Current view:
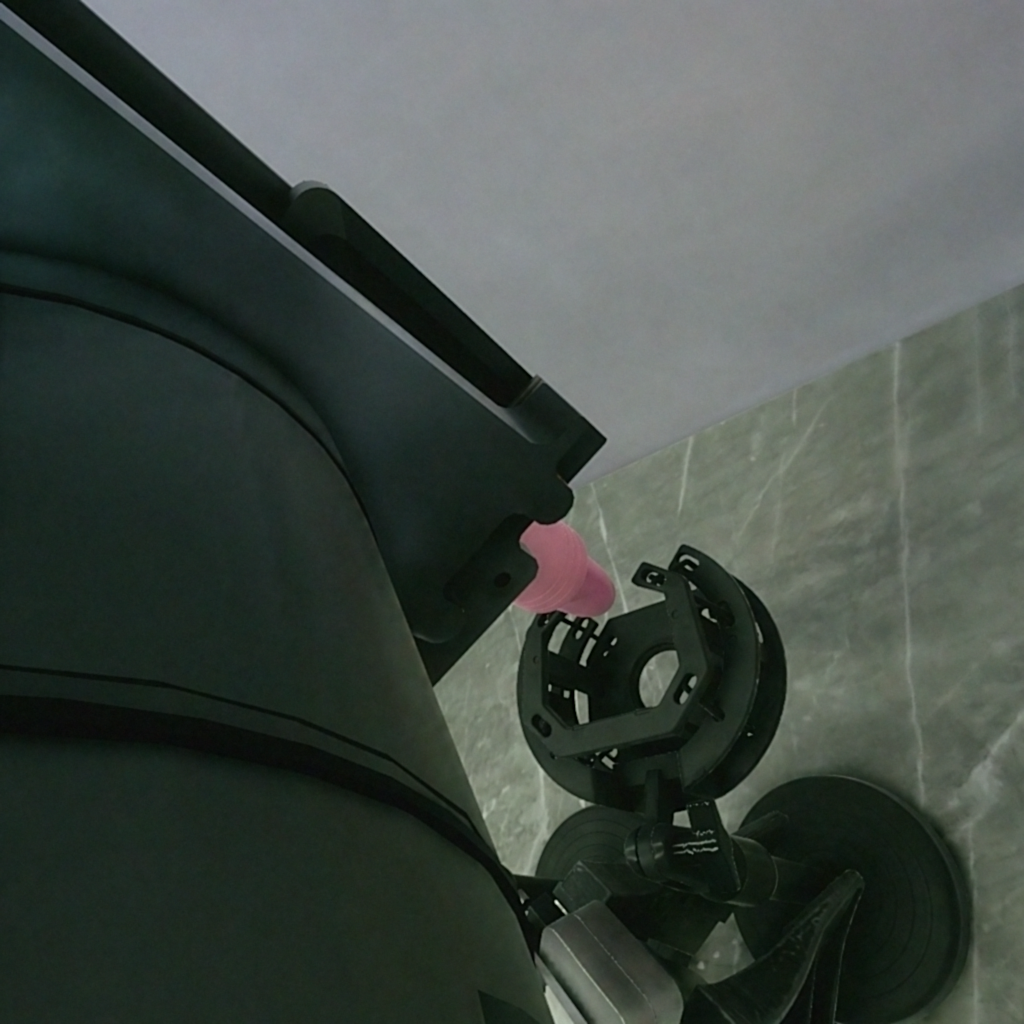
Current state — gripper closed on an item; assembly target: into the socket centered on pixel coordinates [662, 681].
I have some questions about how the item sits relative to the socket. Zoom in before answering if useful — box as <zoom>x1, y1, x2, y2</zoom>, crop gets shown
<zoom>450, 440, 730, 720</zoom>
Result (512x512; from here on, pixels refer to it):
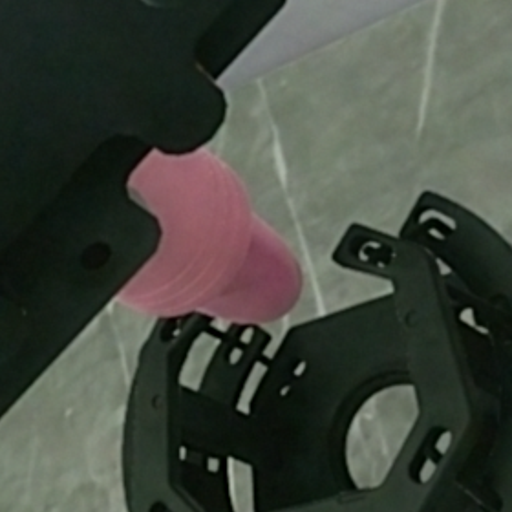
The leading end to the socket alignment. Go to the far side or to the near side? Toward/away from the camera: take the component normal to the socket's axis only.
Near side
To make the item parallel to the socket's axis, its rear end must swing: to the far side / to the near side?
Far side
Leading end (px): (269, 286)
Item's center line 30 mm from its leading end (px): (194, 243)
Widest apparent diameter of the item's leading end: 80 px
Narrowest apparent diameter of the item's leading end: 68 px
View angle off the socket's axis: 32°
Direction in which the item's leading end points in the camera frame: [0.57, 0.36, 0.74]
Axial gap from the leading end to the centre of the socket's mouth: 49 mm
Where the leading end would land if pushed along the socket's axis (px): (386, 358)
